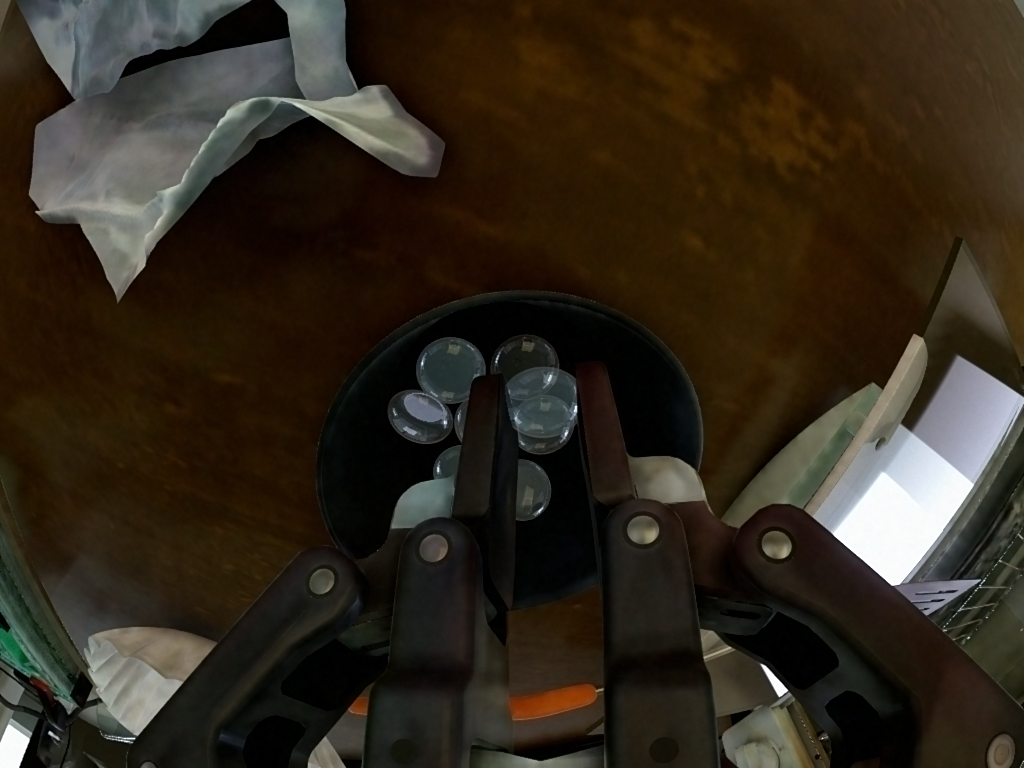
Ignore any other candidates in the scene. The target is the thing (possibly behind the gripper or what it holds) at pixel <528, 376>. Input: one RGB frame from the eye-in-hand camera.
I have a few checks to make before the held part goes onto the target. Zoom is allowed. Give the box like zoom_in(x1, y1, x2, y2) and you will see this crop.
zoom_in(480, 300, 640, 460)
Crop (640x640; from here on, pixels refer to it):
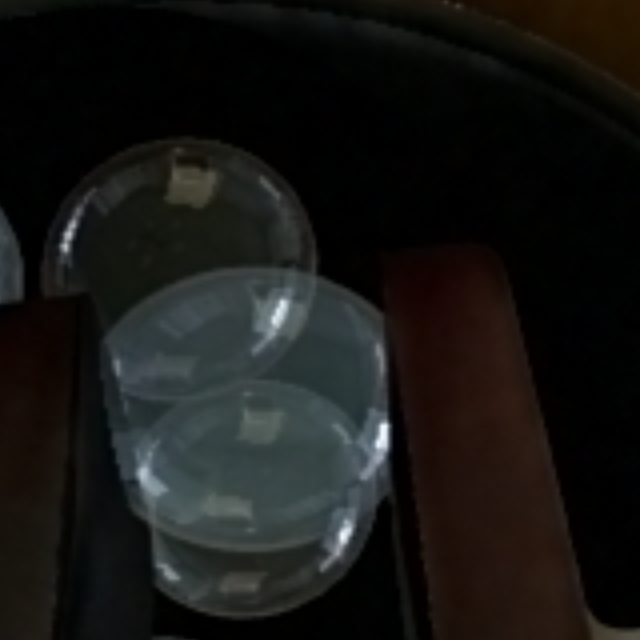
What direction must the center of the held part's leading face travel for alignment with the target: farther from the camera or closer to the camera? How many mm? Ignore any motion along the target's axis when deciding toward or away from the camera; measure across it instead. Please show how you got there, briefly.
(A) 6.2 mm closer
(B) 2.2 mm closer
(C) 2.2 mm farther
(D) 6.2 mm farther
Leading end at (251, 373), target at (192, 305)
Gap along the axis ≈ 16.0 mm
Pushed straight on, it lands at (209, 267)
Its miss has a component of 30.0 px closer to the camera
Scale that way ≈ 13.8 px/mm
Offset = 30.0 / 13.8 = 2.2 mm
Answer: C
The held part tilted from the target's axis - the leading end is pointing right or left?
right
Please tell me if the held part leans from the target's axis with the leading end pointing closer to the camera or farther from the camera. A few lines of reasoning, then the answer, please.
If it were straight, the held part would be seen about 28° from end-on
It's seen about 41° from end-on
Its back end leans 41 - 28 = 13° farther from the camera, so its leading end points closer to the camera
Answer: closer
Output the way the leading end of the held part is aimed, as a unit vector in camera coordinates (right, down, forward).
[0.03, -0.65, 0.76]
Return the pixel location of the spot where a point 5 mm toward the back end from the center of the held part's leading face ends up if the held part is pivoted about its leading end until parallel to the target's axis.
(266, 412)
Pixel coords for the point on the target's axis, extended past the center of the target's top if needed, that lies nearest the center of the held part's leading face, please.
(230, 416)
